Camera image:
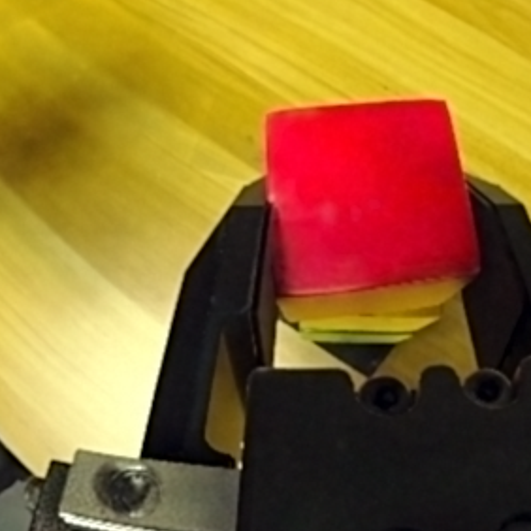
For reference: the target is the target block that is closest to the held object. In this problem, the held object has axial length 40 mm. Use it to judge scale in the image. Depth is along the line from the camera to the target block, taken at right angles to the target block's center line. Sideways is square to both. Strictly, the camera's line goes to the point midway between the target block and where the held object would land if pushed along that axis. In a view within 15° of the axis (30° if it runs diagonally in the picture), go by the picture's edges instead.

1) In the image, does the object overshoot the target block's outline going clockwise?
No.
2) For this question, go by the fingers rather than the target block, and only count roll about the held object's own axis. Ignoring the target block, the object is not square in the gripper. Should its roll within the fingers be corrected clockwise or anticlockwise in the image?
Clockwise
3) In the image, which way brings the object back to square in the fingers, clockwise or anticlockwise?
clockwise
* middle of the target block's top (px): x=372, y=247
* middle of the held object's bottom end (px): x=356, y=242
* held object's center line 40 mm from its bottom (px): x=372, y=189
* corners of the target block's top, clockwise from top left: x=302, y=178, x=439, y=182, x=445, y=317, x=298, y=317
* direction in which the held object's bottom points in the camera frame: [-0.02, 0.38, 0.92]
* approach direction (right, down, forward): [-0.04, 0.39, 0.92]
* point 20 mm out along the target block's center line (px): x=383, y=225
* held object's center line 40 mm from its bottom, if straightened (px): x=375, y=188
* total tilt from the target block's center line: 1°
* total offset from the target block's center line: 5 mm
